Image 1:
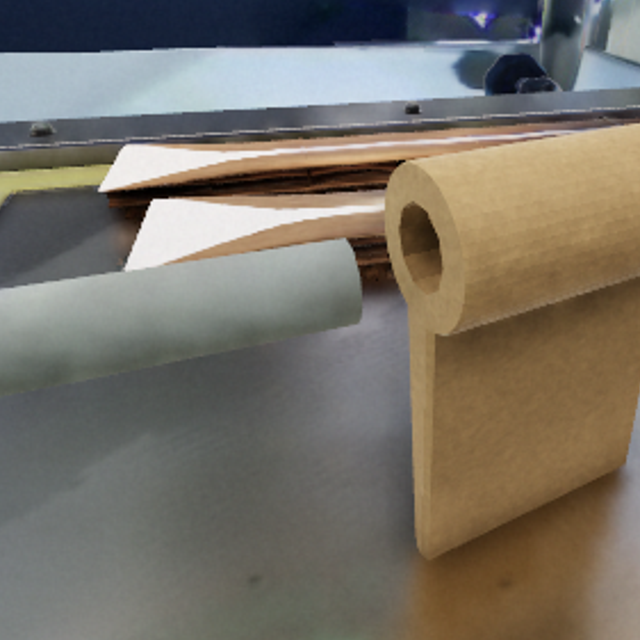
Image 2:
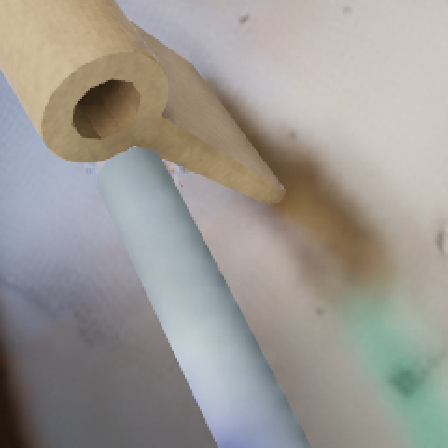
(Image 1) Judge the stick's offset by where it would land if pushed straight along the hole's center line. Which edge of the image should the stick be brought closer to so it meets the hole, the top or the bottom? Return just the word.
top

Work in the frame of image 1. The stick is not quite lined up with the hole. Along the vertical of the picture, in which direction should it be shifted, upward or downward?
Upward

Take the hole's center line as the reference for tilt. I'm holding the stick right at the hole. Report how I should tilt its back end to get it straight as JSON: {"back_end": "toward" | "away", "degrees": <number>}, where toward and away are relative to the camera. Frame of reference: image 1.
{"back_end": "toward", "degrees": 3}

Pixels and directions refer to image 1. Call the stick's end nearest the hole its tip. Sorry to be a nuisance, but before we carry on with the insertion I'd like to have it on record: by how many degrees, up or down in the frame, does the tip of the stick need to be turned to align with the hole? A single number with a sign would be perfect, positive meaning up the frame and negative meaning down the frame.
+4°

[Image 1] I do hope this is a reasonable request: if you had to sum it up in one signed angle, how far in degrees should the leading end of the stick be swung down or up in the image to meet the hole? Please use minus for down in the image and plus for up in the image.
+4°

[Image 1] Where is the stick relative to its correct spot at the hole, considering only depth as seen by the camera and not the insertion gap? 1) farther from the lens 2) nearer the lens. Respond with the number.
1

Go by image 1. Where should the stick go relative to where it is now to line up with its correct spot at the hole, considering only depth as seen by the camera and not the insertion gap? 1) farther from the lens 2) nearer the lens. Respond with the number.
2

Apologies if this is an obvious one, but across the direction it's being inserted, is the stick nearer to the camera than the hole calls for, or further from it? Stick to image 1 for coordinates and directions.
further
